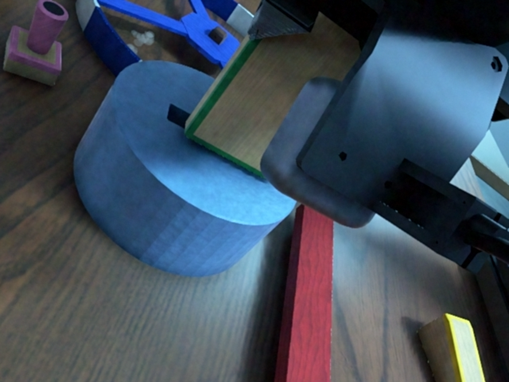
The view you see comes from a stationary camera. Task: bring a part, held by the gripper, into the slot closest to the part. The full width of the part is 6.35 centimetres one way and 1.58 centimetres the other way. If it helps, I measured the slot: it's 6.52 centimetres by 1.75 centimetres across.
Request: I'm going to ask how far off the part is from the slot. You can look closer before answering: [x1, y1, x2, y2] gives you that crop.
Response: [100, 0, 410, 310]
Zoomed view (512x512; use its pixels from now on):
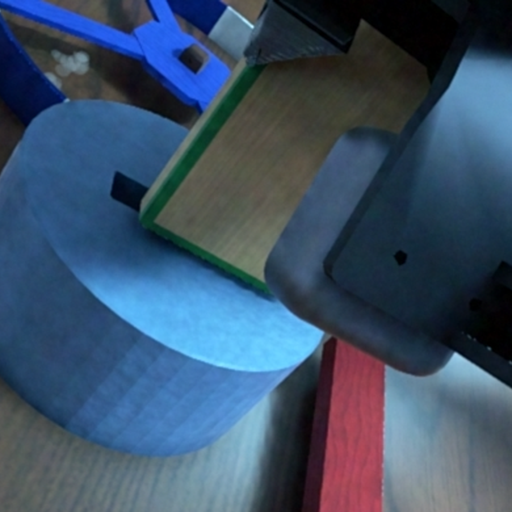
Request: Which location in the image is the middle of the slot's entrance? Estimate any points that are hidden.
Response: (189, 224)
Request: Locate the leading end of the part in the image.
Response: (213, 253)
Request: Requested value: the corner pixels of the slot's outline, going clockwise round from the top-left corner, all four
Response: (114, 169), (259, 247), (260, 275), (109, 196)
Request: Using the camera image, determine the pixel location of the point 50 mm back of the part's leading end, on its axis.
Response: (295, 151)
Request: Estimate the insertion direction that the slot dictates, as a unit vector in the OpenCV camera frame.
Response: [-0.58, 0.60, 0.55]
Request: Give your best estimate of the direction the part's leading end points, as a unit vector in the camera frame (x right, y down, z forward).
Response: [-0.58, 0.65, 0.49]
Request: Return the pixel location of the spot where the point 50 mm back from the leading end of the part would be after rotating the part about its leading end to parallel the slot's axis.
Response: (295, 156)
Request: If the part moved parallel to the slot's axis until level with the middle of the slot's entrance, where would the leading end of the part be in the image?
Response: (210, 258)
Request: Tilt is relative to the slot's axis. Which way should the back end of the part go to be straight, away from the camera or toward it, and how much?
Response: Toward the camera, 4 degrees.
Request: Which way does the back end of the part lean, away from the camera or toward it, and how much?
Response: Away from the camera, 4 degrees.
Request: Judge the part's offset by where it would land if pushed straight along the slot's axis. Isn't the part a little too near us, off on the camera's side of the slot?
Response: Yes
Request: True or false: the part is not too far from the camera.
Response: True
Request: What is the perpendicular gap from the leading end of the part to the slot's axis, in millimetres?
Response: 17 mm
